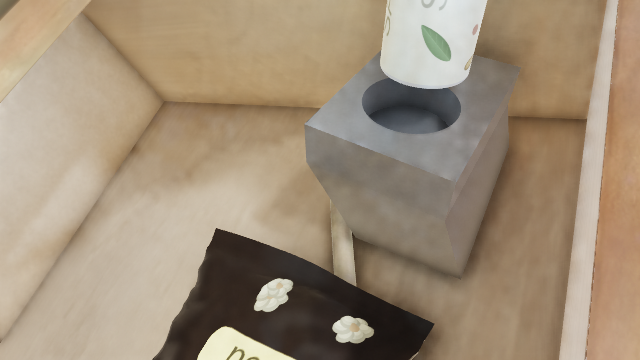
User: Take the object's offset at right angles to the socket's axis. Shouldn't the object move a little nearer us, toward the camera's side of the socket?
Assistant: Yes
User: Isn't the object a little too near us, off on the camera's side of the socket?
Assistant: No
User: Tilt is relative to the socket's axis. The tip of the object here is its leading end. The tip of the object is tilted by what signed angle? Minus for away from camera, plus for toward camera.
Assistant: +6.7°
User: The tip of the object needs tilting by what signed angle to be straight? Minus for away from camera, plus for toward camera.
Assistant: -6.7°
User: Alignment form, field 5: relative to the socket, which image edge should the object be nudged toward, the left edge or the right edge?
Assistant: Left edge
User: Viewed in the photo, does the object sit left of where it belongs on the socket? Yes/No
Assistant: No
